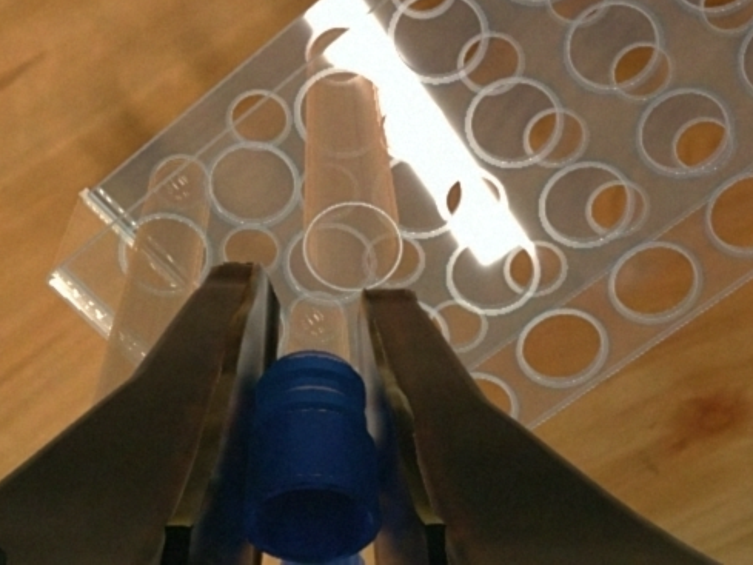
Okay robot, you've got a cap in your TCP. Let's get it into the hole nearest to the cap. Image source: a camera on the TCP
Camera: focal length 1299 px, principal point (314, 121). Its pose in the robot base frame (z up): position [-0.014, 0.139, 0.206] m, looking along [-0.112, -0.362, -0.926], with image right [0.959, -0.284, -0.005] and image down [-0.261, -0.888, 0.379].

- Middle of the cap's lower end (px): (310, 379)
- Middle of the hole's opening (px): (352, 247)
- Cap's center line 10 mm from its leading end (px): (310, 463)
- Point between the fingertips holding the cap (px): (311, 268)
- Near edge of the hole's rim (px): (352, 204)
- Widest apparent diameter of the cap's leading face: 108 px
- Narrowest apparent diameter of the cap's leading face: 69 px
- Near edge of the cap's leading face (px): (309, 344)
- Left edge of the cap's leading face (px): (256, 380)
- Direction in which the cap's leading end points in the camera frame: [0.00, -0.64, 0.77]
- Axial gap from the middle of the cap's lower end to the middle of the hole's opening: 0.028 m
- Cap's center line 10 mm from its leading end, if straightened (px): (310, 439)
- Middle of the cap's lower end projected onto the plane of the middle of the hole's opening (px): (312, 248)
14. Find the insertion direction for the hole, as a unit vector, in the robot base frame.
[0.00, 0.00, -1.00]
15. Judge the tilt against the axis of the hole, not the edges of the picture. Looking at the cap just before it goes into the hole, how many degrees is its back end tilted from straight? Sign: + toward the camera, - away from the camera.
-17.4°
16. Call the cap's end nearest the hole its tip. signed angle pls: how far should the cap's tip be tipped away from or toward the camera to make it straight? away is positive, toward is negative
+17.4°
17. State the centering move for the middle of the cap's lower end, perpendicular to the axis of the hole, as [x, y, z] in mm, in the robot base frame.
[4.7, -1.2, 0.0]
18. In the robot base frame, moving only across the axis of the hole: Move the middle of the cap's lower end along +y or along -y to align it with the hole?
-y
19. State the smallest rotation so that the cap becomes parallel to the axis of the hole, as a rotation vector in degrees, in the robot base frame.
[-17, 5, 0]
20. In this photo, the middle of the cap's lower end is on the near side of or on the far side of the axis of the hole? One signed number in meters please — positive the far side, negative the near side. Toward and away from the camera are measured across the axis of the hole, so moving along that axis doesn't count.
0.000
